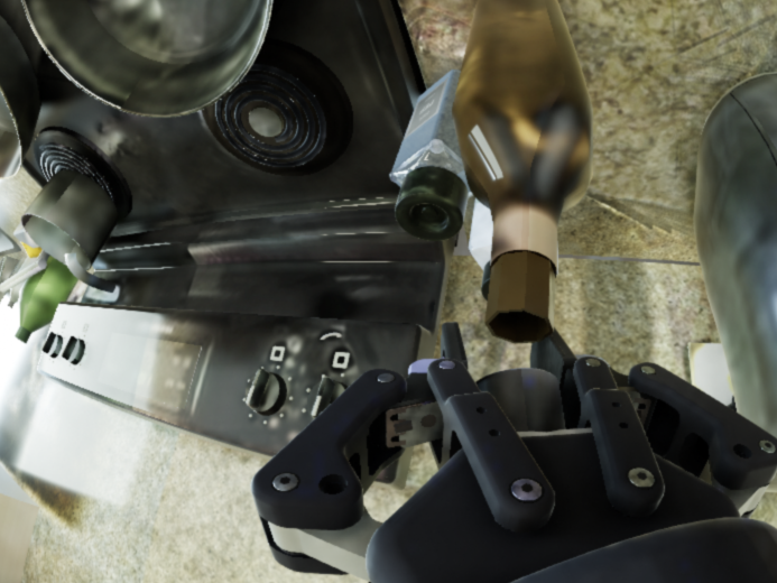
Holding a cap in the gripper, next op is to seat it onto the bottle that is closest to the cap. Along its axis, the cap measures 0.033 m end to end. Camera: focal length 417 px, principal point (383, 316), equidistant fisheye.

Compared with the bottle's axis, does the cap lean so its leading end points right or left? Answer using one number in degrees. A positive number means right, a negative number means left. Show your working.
Leading end at (513, 386)
10 mm back along its center line: (516, 414)
If it were straight, that would be at (510, 414)
The difference has a component of 6.2 px right
At about 3.0 px/mm, that's 6.2 / 3.0 = 2.1 mm
Its tail end leans asin(2.1 / 10) = 12° that way, so its leading end points left
=> -12
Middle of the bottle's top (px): (519, 327)
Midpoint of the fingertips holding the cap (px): (494, 341)
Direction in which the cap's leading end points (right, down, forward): [0.04, -0.83, 0.56]
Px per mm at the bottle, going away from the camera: 1.4
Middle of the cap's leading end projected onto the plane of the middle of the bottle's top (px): (519, 327)
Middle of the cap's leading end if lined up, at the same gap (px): (513, 386)
